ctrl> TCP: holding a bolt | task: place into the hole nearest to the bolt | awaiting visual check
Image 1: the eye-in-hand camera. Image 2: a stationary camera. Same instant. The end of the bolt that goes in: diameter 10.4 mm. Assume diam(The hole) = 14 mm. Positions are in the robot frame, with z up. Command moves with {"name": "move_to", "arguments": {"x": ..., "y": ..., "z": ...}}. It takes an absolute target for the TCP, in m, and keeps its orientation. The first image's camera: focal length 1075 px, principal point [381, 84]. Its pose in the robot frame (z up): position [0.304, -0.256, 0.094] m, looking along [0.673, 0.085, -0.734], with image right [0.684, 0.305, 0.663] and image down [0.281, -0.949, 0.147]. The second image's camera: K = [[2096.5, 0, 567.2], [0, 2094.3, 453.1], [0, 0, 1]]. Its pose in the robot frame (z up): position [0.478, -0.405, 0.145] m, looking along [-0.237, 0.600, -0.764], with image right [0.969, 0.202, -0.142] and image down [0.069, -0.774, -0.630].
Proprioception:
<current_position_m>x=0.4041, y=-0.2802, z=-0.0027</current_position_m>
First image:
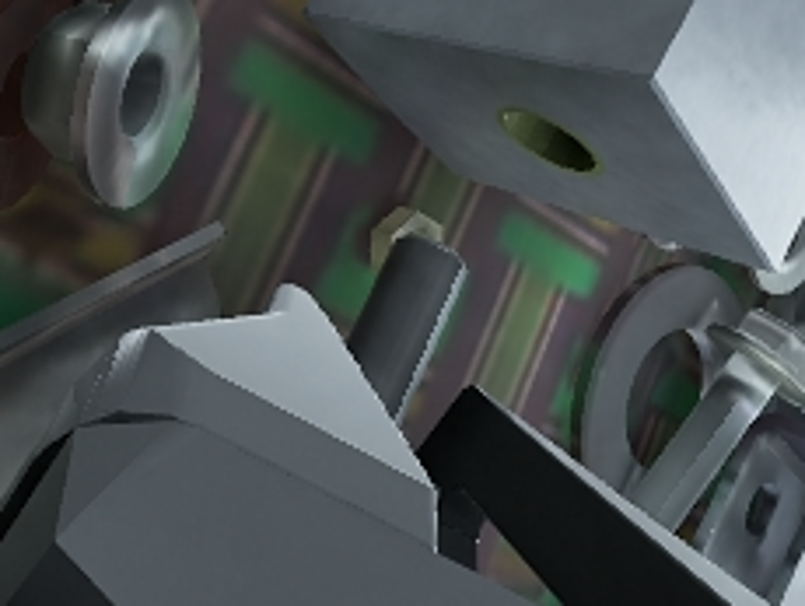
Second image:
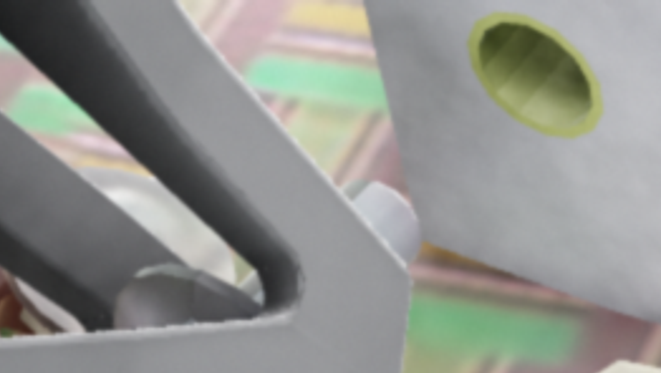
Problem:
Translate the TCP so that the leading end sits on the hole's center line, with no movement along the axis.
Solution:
{"name": "move_to", "arguments": {"x": 0.4094, "y": -0.2820, "z": 0.0005}}
